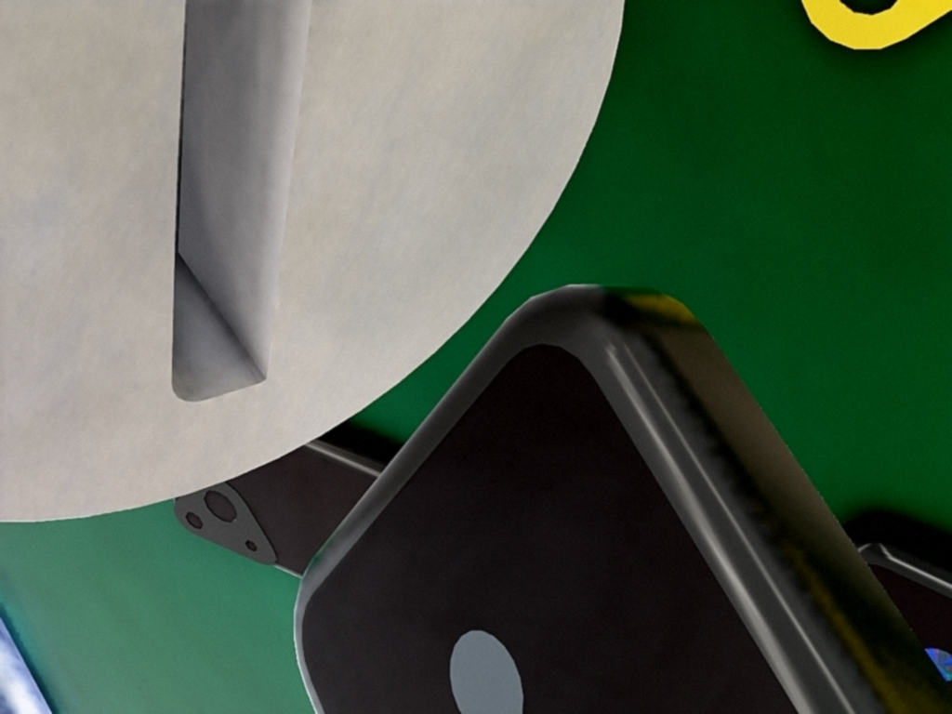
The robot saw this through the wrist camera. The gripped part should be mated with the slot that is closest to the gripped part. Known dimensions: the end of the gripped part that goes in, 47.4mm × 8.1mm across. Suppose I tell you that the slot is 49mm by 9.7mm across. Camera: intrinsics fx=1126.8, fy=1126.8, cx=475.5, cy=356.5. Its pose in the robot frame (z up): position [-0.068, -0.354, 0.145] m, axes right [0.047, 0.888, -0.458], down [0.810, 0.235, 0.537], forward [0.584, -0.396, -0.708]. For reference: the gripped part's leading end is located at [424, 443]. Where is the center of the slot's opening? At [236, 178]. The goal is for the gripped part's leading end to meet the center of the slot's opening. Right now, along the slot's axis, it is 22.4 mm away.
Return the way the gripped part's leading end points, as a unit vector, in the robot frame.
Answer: [-0.41, -0.75, -0.53]
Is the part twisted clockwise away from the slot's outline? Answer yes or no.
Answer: Yes
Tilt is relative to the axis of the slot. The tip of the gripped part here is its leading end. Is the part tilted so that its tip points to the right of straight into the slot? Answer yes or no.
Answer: yes
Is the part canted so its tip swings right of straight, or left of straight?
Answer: Right
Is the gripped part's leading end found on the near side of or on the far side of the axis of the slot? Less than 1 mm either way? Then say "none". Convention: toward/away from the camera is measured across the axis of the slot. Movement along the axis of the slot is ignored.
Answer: far side
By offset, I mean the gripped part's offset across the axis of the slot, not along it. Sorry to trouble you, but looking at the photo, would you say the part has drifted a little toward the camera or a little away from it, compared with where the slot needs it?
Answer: away
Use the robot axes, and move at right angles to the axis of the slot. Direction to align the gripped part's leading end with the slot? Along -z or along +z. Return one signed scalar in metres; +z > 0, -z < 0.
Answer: 0.005
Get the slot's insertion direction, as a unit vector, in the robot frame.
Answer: [-0.26, -0.85, -0.46]
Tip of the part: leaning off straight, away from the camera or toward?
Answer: Toward
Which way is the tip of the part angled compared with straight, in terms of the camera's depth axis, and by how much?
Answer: Toward the camera, 6°
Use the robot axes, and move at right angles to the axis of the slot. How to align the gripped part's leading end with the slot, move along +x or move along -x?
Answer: -x
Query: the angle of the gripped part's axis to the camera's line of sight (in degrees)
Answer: 67
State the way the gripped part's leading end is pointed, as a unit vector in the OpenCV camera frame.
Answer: [-0.44, -0.79, 0.43]
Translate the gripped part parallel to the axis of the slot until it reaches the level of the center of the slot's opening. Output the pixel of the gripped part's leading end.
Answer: [283, 260]
